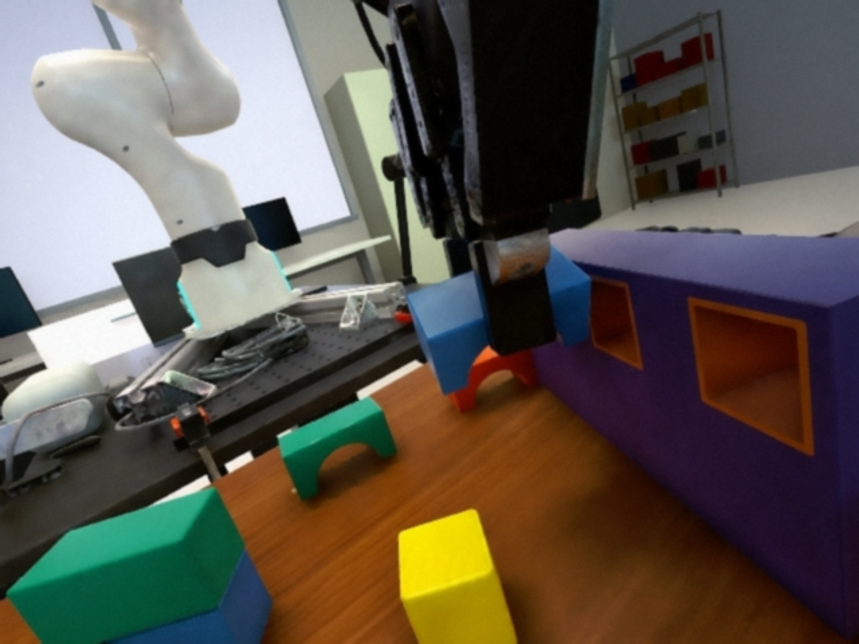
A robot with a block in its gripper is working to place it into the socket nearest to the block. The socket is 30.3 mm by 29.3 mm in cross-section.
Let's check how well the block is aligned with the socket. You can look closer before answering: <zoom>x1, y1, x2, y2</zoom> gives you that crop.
<zoom>340, 100, 660, 420</zoom>
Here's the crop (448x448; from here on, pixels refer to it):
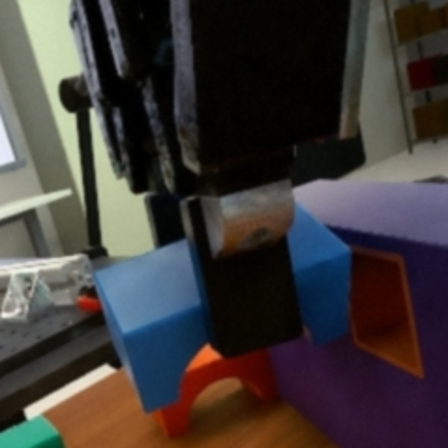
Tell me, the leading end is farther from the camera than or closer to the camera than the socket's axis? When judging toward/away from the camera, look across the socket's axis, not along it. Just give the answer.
closer
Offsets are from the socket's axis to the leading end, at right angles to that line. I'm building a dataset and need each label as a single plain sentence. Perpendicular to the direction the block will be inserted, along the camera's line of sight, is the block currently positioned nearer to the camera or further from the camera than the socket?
It is positioned nearer to the camera.
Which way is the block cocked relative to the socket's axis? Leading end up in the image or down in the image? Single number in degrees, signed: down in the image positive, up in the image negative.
-1.5
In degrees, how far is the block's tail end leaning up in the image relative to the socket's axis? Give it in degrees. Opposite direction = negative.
-1.5
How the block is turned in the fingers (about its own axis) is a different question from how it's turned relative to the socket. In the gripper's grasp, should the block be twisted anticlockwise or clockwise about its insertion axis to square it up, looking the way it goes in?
Anticlockwise
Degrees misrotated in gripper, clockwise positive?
+26.5°
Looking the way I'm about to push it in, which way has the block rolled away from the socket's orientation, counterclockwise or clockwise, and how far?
Clockwise, 24.9°.
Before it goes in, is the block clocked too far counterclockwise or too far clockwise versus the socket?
clockwise
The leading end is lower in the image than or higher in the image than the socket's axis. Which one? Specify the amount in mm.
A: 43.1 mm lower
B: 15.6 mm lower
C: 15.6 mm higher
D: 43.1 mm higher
C
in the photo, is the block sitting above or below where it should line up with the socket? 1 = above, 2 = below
1
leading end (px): (320, 265)
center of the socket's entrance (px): (376, 305)
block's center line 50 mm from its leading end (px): (152, 329)
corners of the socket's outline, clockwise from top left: (338, 248), (398, 262), (417, 370), (357, 340)
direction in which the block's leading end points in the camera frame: [0.93, -0.35, 0.10]
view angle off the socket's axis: 62.8°
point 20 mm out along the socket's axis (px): (311, 329)
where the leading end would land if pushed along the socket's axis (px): (361, 251)
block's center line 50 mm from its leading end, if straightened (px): (151, 325)
